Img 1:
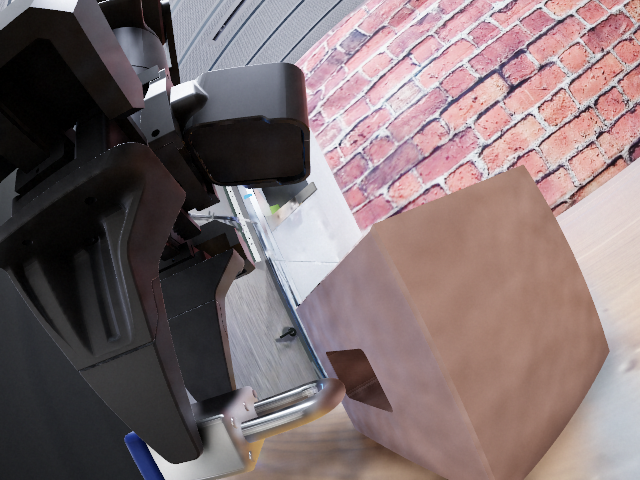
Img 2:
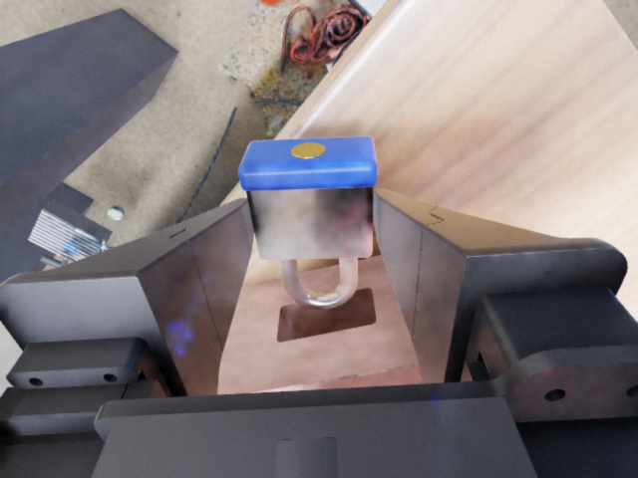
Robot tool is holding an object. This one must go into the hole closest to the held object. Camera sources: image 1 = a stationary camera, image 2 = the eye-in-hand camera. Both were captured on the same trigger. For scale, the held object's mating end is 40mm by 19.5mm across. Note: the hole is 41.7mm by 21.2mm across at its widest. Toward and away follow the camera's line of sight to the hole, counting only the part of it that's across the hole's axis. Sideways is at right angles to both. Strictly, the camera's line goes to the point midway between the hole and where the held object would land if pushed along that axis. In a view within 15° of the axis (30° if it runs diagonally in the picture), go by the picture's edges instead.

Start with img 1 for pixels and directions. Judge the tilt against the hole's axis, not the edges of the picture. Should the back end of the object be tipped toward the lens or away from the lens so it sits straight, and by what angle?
Toward the lens, 12°
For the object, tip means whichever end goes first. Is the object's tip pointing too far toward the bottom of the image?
Yes
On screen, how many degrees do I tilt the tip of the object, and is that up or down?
5°, up
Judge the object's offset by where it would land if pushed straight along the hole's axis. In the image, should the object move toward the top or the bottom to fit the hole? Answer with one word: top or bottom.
top
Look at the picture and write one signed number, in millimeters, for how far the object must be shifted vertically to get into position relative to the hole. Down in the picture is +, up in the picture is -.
-1 mm
